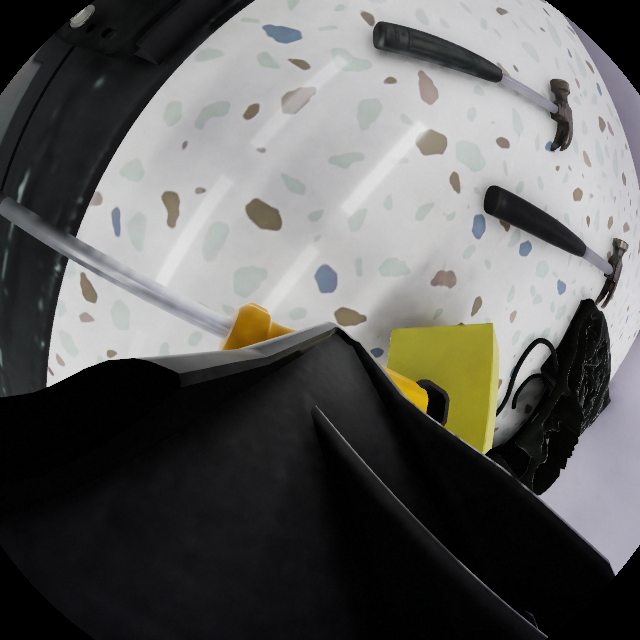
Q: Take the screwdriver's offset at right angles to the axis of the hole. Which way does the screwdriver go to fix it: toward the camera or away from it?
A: Away from the camera, 2 mm.
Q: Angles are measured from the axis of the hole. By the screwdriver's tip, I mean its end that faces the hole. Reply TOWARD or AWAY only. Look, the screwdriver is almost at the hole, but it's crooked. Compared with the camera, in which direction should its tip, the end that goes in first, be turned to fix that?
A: AWAY
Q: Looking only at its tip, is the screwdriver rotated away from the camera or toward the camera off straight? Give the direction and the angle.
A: Toward the camera, 18°
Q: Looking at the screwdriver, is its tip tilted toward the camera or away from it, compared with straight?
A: toward
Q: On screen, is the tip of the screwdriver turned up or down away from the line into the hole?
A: down
